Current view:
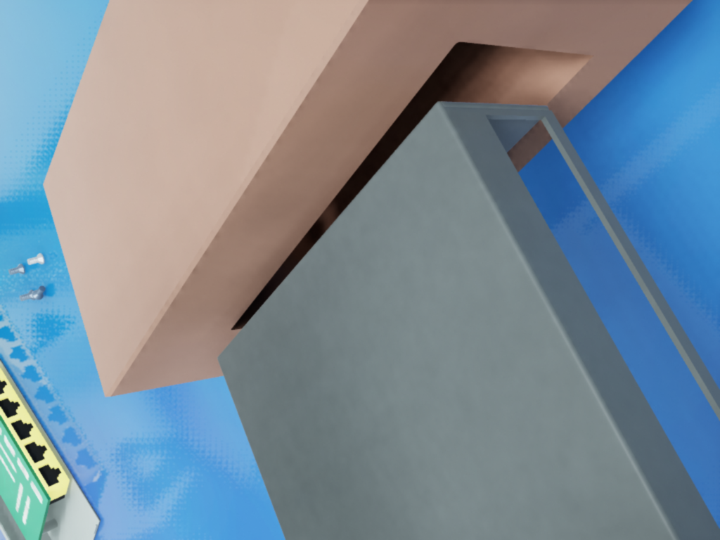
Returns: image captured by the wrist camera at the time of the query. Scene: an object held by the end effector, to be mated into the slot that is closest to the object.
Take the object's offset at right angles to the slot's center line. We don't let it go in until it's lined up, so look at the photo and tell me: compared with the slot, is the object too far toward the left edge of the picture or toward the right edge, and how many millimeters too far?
Toward the left edge, 7 mm
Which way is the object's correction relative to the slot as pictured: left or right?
Right
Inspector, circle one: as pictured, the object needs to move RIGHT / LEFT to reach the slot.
Right
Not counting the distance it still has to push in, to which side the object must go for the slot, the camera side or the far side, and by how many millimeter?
To the far side, 4 mm.
